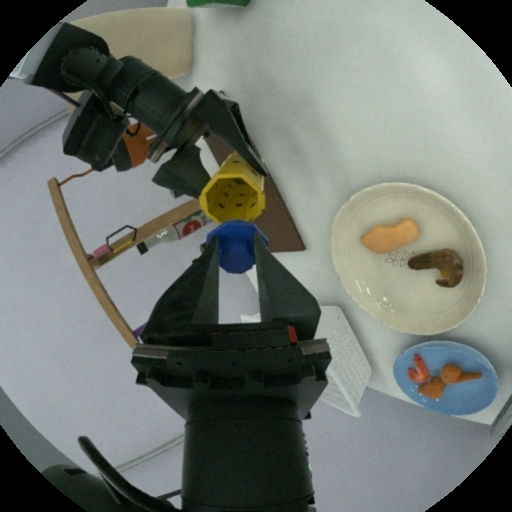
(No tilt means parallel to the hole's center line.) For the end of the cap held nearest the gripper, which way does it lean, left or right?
right
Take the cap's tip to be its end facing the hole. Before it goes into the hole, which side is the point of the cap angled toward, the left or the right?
It's angled toward the left.
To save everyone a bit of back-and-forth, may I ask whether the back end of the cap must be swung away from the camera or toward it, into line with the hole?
Toward
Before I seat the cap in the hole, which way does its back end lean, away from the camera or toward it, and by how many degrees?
Away from the camera, by 4 degrees.
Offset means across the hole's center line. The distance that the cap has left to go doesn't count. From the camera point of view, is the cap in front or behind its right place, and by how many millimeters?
Behind, 25 mm
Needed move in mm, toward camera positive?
25 mm
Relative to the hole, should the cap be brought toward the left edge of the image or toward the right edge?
It should be brought toward the left edge.
